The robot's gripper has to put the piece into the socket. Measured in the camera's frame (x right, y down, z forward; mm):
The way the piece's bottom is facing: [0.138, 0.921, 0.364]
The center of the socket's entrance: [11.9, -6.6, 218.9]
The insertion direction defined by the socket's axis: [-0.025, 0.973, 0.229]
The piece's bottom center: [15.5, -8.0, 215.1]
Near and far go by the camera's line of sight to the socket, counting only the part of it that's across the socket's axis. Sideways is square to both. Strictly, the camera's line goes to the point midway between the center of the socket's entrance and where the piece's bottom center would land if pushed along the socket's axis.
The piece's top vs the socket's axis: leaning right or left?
Left
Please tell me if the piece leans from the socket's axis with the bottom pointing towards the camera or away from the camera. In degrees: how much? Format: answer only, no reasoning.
Away, 9°
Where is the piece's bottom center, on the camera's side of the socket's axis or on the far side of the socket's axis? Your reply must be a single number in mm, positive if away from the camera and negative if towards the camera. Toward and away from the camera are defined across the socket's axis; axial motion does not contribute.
-3.2
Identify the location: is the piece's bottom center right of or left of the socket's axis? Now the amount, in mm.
Right, 3.8 mm
